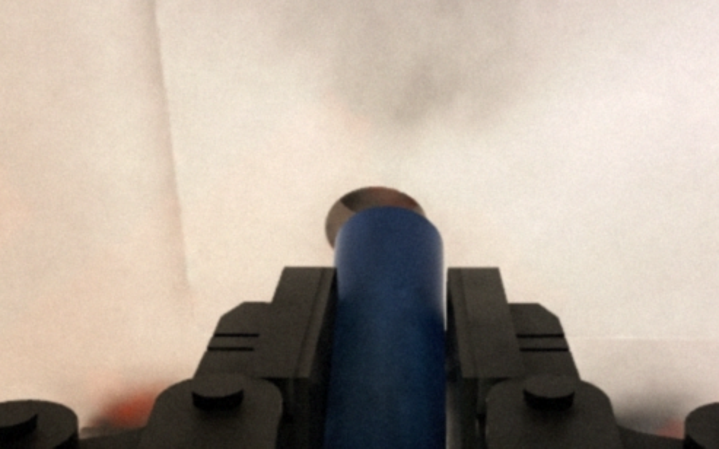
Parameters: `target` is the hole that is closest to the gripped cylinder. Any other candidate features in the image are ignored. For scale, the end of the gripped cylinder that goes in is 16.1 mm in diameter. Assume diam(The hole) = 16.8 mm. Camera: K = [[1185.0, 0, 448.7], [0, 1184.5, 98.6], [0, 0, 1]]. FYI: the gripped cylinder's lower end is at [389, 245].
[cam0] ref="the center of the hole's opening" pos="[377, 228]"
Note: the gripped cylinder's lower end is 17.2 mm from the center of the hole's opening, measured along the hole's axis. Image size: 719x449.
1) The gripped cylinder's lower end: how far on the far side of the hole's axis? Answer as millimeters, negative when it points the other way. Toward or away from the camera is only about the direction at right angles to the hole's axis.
-10.7

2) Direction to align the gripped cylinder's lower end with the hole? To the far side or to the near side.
Far side

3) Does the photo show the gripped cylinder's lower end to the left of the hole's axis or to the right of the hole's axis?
Right

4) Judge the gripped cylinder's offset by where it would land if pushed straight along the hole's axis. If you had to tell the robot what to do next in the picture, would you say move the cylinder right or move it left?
I'd say move it left.

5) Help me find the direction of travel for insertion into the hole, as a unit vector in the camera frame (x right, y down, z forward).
[-0.01, -0.53, 0.85]

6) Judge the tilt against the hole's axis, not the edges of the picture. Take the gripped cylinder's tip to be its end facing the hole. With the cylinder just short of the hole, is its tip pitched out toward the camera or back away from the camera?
Out toward the camera

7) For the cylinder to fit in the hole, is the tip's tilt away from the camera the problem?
No

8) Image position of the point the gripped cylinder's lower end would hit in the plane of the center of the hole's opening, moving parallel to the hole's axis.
[392, 176]

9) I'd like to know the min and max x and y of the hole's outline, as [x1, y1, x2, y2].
[325, 187, 428, 268]

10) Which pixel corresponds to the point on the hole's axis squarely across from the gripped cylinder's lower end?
[372, 299]

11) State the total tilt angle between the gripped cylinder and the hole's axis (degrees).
3°
